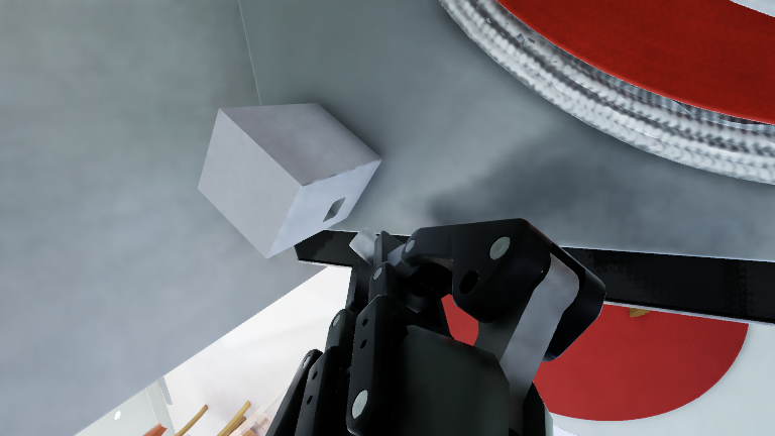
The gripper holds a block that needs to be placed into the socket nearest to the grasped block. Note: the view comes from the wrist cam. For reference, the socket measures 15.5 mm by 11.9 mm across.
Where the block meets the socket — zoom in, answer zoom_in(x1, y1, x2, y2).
zoom_in(300, 150, 410, 260)
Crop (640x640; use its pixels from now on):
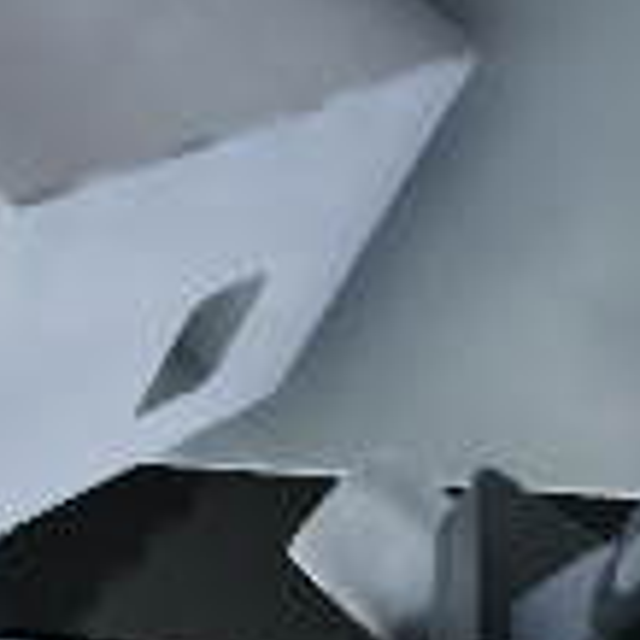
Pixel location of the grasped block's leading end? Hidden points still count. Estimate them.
(337, 495)
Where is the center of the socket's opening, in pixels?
(203, 343)
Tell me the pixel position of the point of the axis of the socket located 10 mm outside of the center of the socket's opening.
(281, 416)
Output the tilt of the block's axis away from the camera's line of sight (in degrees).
78.9
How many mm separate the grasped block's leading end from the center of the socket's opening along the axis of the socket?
19 mm
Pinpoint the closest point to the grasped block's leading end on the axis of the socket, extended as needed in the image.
(354, 484)
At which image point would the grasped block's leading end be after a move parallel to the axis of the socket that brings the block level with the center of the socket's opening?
(184, 351)
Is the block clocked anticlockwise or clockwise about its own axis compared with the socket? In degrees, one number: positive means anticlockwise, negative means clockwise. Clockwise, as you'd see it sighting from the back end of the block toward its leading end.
-16.6
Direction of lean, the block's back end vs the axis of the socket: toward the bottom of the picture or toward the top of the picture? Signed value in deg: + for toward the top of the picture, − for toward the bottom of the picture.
-0.5
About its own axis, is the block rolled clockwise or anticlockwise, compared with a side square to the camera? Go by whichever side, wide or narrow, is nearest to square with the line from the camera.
anticlockwise
